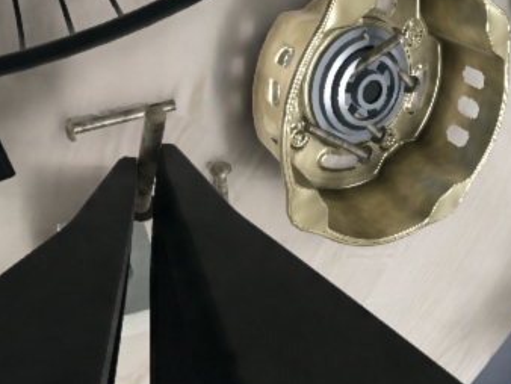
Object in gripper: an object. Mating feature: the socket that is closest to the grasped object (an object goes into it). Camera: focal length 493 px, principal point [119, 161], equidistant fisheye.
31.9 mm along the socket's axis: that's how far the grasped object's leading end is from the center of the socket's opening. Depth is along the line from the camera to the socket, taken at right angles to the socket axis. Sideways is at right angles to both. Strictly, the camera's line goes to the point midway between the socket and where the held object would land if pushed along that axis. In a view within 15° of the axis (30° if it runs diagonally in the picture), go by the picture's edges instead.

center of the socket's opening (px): [114, 272]
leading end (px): [139, 211]
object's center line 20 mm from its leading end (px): [148, 158]
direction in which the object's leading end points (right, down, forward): [-0.05, 0.57, 0.82]
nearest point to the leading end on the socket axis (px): [139, 224]
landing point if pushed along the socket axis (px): [114, 261]
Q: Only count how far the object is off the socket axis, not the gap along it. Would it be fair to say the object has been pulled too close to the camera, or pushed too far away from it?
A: pushed
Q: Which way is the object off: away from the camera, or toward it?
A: away
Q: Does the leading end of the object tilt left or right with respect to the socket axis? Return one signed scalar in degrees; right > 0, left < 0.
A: 8.0
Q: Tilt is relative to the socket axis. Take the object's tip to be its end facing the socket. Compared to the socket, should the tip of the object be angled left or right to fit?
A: Left.
